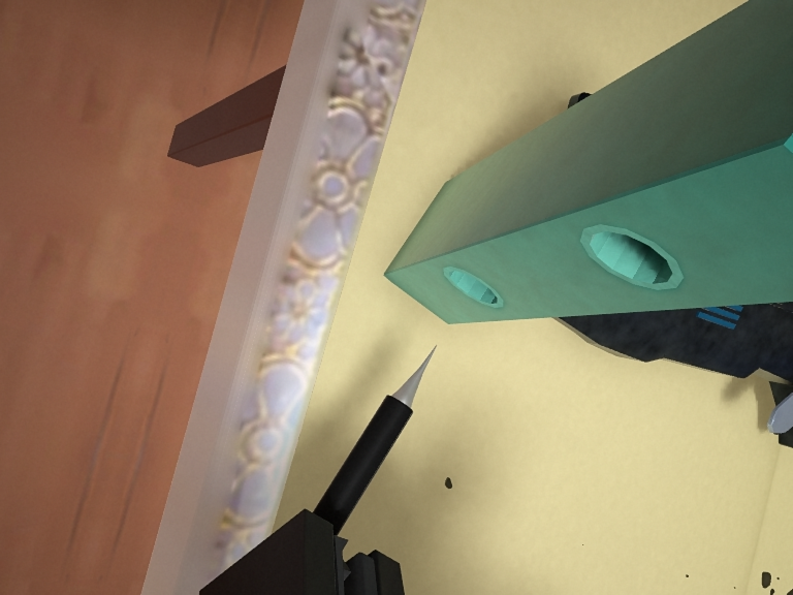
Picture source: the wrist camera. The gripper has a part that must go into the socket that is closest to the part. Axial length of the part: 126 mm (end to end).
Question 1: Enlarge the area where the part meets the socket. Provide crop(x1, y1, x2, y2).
crop(310, 190, 600, 480)
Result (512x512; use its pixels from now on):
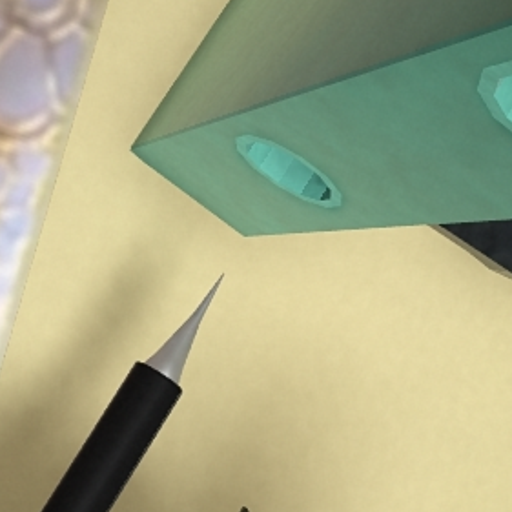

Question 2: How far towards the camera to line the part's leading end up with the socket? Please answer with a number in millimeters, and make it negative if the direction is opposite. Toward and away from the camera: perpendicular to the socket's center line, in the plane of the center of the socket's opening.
-3

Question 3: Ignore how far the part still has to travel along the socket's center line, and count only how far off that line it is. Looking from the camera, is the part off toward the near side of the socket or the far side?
Near side

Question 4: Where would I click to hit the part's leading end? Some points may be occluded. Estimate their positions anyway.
(224, 272)

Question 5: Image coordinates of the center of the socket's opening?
(288, 171)

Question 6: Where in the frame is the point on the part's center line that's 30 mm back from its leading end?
(83, 498)

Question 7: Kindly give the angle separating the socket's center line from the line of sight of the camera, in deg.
73°

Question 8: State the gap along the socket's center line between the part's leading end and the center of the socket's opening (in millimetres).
15 mm

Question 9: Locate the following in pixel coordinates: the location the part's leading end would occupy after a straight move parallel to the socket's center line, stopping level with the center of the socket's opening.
(292, 165)

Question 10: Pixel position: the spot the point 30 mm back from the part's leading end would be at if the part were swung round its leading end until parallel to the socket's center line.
(82, 497)

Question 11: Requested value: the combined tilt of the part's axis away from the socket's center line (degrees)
0°

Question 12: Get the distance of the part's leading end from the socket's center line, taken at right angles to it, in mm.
3 mm
